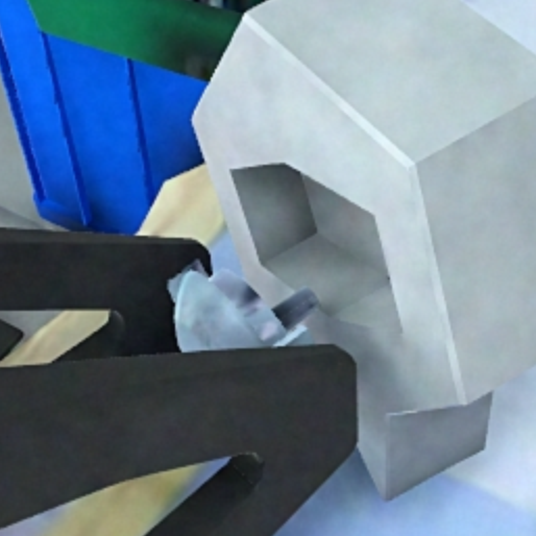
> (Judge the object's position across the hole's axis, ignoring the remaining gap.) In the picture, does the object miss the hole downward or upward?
It misses downward in the picture.
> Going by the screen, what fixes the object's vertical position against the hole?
Bring it higher
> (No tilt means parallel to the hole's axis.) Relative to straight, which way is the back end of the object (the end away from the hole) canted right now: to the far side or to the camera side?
Far side
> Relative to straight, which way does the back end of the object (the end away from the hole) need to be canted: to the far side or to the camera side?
Camera side
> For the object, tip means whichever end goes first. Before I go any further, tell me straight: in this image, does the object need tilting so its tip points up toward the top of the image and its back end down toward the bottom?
No
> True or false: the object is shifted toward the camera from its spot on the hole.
False
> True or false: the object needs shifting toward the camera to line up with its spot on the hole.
True
